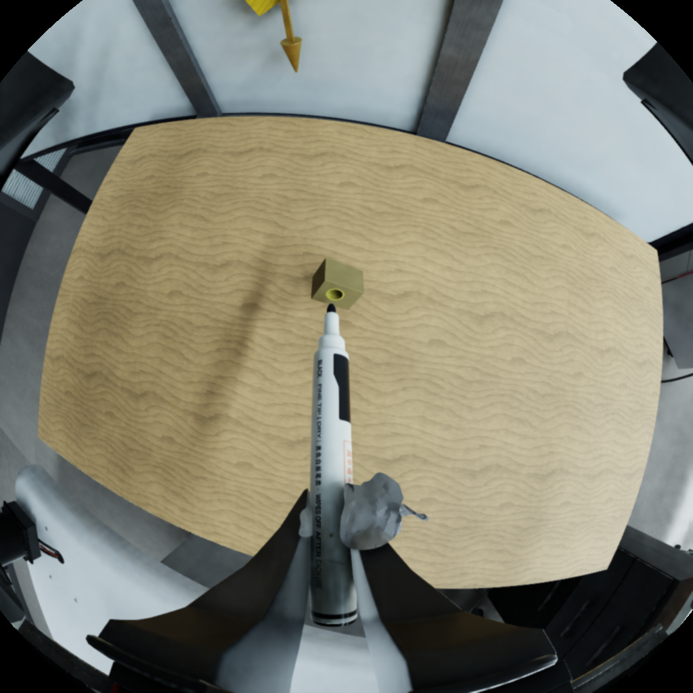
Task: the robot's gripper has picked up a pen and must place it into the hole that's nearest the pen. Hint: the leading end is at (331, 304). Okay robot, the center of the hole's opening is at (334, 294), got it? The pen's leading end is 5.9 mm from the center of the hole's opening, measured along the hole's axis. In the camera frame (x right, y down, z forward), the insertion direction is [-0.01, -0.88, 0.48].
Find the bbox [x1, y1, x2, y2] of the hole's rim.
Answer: [327, 289, 342, 299]

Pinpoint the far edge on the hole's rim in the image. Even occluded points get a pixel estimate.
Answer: (334, 299)

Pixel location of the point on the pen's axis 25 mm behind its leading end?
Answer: (331, 350)

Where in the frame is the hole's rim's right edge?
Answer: (342, 294)

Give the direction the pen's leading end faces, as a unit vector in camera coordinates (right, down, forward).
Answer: [-0.02, -0.85, 0.53]

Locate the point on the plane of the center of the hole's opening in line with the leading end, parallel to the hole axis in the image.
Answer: (331, 294)

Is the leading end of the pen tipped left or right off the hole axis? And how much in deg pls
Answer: 0°

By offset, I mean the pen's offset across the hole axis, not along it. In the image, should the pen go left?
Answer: No

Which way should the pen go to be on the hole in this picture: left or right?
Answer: right

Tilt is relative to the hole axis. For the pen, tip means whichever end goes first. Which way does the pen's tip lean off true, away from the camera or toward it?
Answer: Away

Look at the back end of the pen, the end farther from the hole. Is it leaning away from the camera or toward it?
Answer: Toward it

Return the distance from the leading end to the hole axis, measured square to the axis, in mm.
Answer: 2
